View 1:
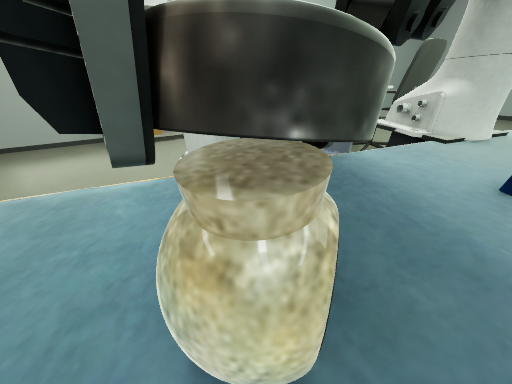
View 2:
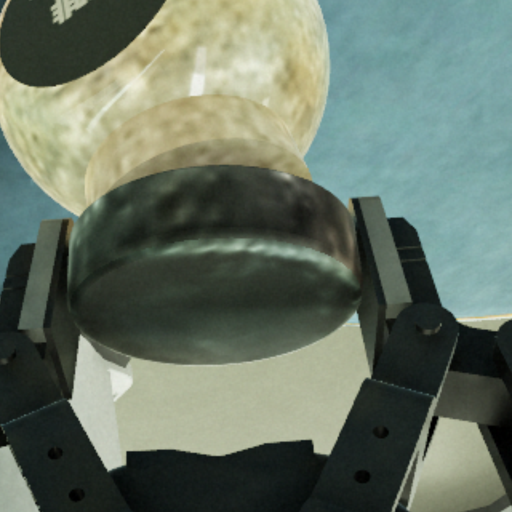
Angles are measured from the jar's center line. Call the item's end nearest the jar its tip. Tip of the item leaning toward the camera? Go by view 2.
Yes
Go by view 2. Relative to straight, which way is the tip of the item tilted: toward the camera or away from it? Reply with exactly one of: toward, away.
toward
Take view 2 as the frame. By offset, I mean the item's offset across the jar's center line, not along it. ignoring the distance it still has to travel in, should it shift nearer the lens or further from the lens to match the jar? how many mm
further from the lens, 2 mm
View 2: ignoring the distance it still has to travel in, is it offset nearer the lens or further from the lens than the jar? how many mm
nearer the lens, 2 mm
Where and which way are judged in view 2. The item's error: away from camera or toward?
Toward the camera.
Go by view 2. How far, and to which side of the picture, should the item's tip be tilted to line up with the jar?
11° to the left
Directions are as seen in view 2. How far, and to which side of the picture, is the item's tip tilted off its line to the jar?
11° to the right
